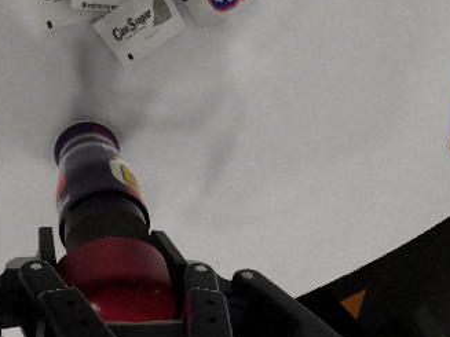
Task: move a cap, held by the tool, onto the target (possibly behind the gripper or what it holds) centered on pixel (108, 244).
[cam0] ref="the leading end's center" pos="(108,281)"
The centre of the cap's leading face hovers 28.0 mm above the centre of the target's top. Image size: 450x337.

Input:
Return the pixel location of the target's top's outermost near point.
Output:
(101,209)

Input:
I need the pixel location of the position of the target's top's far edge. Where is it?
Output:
(113,274)

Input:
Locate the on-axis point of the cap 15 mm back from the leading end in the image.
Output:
(113,309)

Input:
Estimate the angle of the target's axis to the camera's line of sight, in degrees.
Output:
40.4°

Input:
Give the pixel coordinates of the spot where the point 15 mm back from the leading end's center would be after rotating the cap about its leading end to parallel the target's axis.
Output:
(113,308)

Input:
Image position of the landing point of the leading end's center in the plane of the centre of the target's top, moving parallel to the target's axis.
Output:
(101,240)

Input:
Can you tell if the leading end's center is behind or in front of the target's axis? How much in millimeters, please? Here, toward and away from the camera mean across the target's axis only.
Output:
In front, 3 mm

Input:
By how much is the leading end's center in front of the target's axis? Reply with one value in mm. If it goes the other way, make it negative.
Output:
3

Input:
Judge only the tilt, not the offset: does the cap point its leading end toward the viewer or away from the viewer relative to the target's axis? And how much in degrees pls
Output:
Toward, 2.6°
